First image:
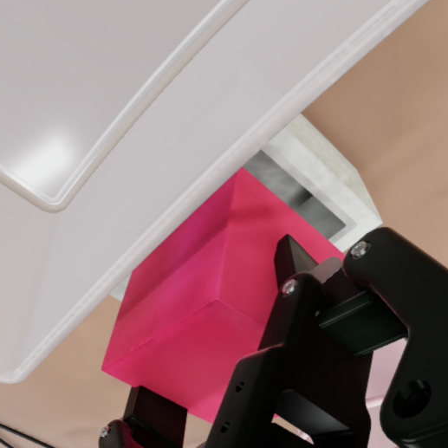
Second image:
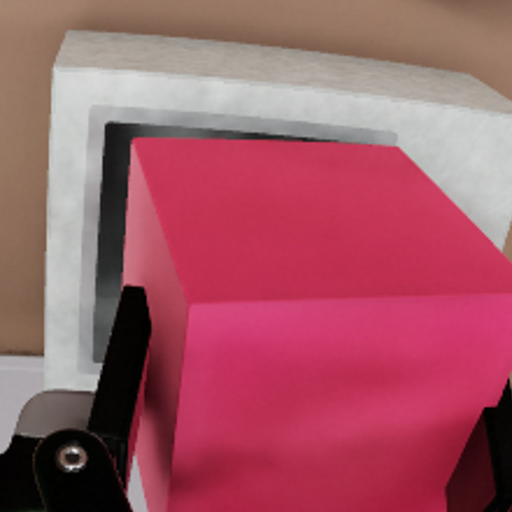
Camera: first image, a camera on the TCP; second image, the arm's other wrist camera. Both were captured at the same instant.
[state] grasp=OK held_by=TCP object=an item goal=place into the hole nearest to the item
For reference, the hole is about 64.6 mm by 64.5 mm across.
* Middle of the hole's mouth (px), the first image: [241, 230]
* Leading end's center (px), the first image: [240, 250]
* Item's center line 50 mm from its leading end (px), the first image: [229, 352]
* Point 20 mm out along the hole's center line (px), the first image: [245, 263]
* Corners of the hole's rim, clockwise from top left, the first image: [134, 234], [241, 132], [347, 225], [242, 302]
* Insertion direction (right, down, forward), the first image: [-0.09, -0.61, 0.79]
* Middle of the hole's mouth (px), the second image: [229, 258]
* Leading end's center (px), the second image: [253, 260]
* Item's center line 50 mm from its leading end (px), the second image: [322, 400]
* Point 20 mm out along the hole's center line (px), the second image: [240, 298]
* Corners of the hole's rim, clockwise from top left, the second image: [105, 121], [381, 145], [331, 371], [91, 362]
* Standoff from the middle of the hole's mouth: 7 mm
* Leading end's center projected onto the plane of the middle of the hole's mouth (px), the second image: [249, 247]
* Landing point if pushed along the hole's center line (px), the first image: [239, 239]
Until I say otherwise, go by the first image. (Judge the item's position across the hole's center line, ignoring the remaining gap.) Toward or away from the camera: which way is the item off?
Away from the camera
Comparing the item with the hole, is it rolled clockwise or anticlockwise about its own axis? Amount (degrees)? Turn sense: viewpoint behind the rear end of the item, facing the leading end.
Anticlockwise, 1°
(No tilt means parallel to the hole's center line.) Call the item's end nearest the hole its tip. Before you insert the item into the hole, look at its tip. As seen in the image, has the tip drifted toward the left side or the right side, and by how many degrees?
The right side, 8 degrees
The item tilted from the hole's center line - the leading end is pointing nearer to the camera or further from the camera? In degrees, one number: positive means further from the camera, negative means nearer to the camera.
-2
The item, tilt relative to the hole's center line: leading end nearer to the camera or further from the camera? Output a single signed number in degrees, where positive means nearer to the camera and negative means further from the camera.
2
